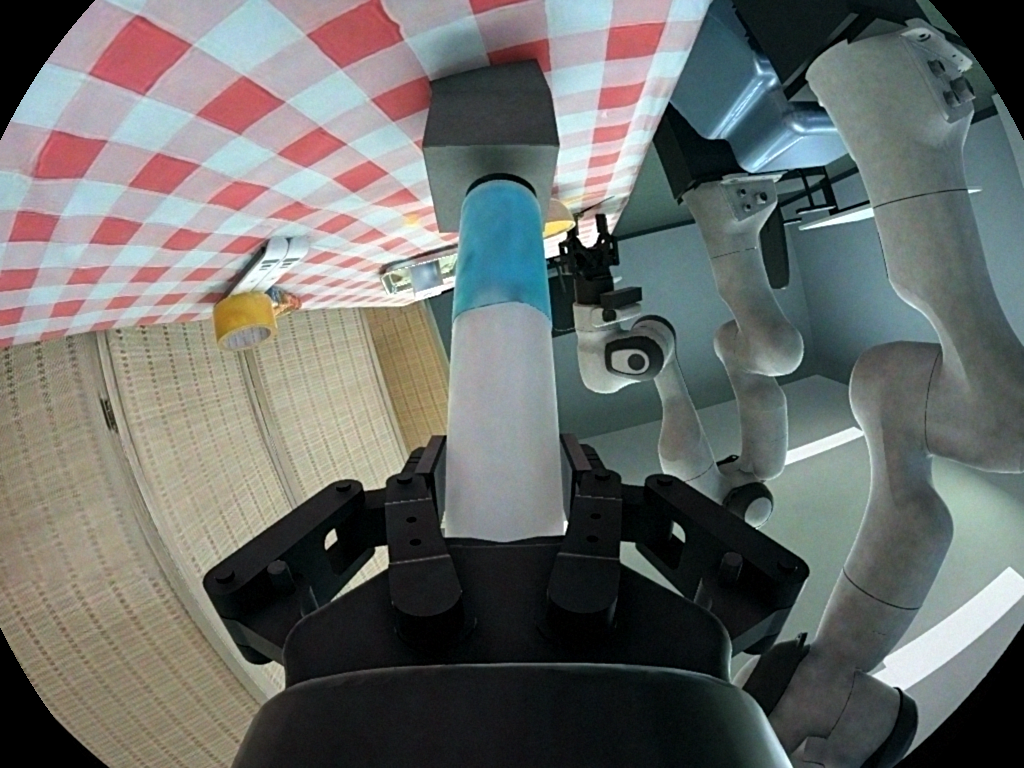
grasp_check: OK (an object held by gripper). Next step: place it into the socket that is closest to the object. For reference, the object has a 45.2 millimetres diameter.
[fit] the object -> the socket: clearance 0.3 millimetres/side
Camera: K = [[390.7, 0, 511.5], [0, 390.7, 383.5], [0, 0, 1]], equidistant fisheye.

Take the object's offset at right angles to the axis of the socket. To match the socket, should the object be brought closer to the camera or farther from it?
Farther
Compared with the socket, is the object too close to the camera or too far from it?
Too close
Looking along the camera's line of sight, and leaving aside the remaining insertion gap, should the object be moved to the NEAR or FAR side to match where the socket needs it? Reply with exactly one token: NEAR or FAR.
FAR
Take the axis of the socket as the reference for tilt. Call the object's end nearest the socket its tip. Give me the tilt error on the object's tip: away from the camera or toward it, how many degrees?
Away from the camera, 10°
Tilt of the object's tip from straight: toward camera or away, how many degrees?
Away, 10°
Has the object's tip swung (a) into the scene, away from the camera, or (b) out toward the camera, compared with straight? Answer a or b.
a
